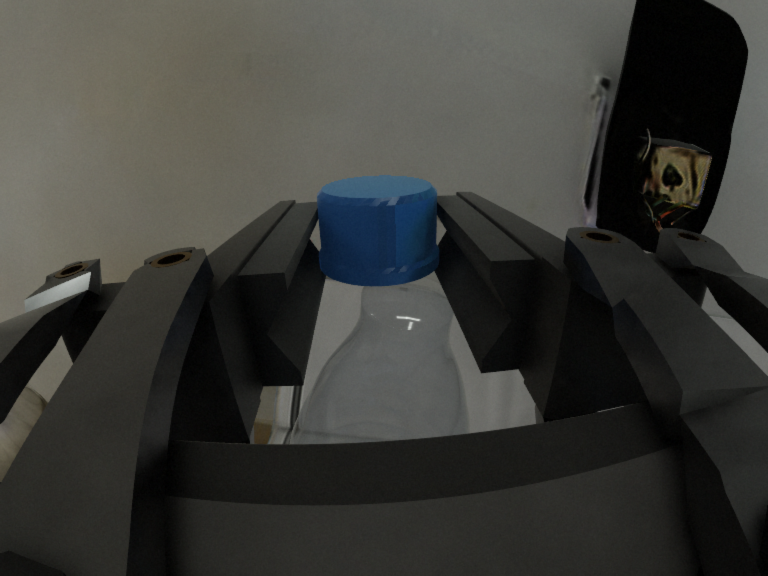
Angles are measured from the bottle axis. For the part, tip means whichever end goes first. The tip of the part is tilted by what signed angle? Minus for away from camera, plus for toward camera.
+6°

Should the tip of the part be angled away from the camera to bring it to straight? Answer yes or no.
yes

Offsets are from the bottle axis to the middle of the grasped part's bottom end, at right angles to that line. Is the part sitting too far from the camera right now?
Yes

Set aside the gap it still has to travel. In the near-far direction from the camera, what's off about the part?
It's too far from the camera.

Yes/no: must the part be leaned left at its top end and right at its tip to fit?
no

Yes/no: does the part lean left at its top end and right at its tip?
yes

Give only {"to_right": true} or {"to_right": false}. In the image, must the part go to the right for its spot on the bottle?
{"to_right": true}

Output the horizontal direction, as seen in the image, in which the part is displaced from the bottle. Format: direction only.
left
